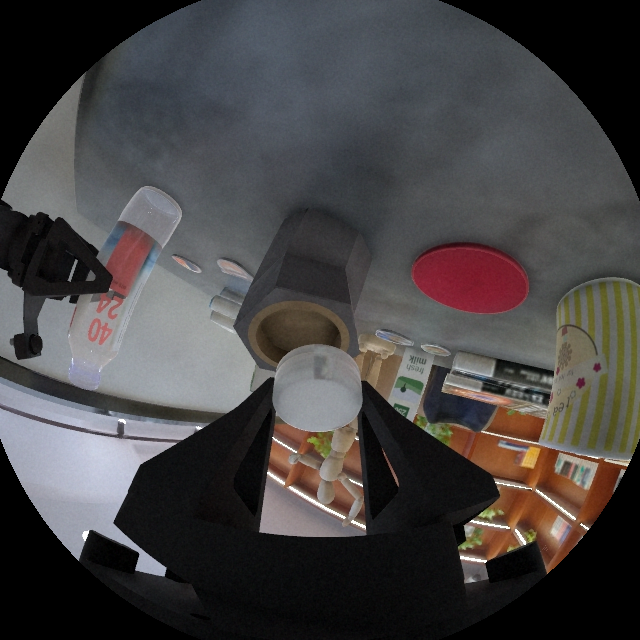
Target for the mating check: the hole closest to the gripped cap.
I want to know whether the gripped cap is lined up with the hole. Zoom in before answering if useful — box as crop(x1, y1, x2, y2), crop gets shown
crop(180, 250, 390, 460)
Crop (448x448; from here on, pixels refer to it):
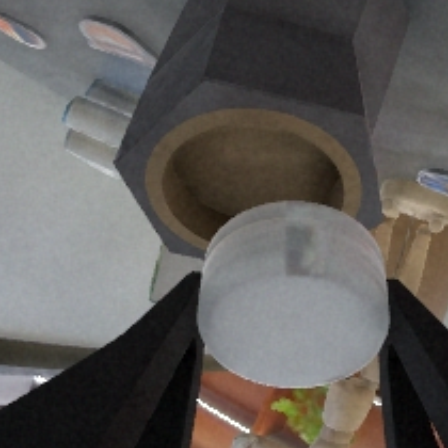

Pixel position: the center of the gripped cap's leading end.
(293, 272)

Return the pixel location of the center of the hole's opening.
(252, 196)

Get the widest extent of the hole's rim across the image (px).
183

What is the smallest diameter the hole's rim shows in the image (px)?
127

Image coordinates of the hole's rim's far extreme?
(251, 252)

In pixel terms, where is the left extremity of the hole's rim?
(162, 190)

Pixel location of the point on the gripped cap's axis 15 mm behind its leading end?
(293, 318)

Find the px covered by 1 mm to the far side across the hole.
2.8

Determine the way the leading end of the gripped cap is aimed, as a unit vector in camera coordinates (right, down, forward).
[0.00, -0.45, 0.89]

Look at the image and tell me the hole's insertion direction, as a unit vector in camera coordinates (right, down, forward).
[0.01, -0.65, 0.76]

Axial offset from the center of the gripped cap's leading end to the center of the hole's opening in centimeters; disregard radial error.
1.8 cm

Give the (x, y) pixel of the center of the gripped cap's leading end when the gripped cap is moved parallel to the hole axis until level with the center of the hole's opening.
(294, 215)

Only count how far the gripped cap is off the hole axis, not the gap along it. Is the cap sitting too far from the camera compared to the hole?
Yes

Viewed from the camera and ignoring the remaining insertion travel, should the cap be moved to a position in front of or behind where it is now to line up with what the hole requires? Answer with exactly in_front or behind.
in_front

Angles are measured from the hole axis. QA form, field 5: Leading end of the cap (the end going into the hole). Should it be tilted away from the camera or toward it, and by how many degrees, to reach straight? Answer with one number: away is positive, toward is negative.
-14°

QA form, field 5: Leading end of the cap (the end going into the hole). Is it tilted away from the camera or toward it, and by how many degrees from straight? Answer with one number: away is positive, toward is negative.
14°

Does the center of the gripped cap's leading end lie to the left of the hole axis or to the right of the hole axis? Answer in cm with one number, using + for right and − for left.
1.1

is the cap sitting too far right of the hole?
yes
